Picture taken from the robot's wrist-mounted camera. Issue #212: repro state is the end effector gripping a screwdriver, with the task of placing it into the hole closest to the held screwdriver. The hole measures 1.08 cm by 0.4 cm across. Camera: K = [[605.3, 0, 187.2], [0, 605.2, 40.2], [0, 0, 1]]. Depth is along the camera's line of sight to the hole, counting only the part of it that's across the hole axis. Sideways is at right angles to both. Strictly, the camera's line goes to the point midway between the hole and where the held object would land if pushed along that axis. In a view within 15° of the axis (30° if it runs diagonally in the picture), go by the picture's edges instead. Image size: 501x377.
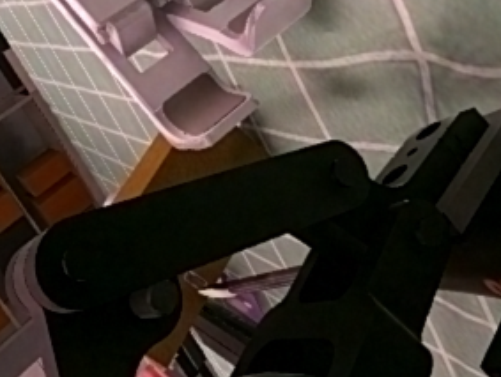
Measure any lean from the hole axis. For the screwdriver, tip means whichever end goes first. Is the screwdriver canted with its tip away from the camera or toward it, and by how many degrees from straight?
Tip away from the camera, 15°
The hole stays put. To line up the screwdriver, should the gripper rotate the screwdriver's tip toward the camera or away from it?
Rotate the tip 15° toward the camera.
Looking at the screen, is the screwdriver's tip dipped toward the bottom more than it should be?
Yes
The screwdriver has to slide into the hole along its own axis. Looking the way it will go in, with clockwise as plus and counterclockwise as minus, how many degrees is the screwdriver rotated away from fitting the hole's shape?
-10°
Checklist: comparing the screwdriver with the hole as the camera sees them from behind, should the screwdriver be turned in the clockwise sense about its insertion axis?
Yes
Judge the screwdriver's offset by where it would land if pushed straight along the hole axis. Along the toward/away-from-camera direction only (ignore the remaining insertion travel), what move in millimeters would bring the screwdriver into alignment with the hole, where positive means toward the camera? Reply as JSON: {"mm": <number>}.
{"mm": 2.0}
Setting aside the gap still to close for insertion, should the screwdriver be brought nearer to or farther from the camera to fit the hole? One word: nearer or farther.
nearer
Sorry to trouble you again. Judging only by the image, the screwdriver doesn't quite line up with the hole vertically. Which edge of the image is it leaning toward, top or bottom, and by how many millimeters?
Bottom, 2.6 mm
